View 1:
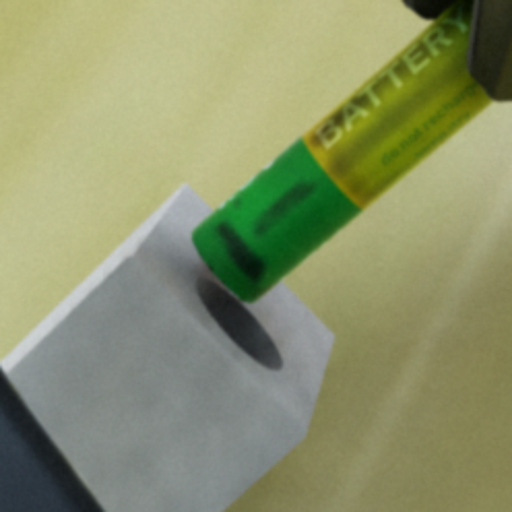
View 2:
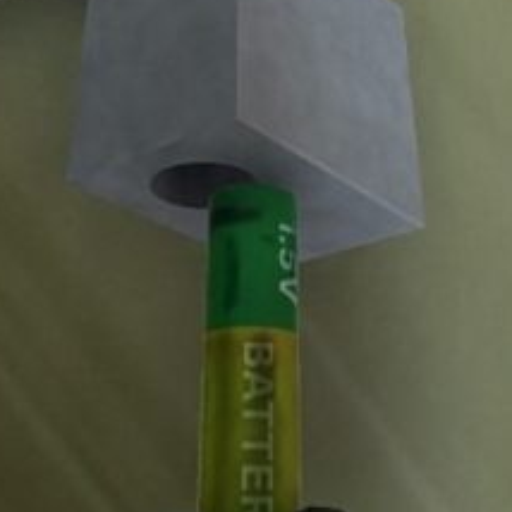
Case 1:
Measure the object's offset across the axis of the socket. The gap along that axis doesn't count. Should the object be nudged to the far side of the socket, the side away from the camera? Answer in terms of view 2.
Yes
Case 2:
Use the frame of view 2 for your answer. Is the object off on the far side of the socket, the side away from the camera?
No
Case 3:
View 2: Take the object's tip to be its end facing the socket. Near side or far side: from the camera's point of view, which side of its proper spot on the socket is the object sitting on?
Near side
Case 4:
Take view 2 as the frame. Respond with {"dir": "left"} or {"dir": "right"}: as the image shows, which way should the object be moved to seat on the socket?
{"dir": "left"}
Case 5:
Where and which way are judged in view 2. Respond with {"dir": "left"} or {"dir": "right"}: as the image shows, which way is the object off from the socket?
{"dir": "right"}
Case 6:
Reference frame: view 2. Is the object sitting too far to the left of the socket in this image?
No
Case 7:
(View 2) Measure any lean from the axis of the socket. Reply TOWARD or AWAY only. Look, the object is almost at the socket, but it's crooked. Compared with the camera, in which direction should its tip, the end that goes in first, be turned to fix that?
AWAY
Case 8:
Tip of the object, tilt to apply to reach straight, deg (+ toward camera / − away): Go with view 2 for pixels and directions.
-4°
